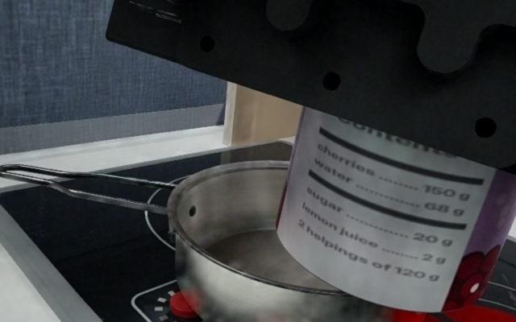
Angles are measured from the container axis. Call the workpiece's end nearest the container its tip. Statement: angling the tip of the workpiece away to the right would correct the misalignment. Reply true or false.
true
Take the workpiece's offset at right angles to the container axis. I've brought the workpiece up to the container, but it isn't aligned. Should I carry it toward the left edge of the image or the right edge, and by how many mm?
The left edge, 23 mm
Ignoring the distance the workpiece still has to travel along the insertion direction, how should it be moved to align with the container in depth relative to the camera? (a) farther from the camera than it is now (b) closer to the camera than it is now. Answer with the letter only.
a
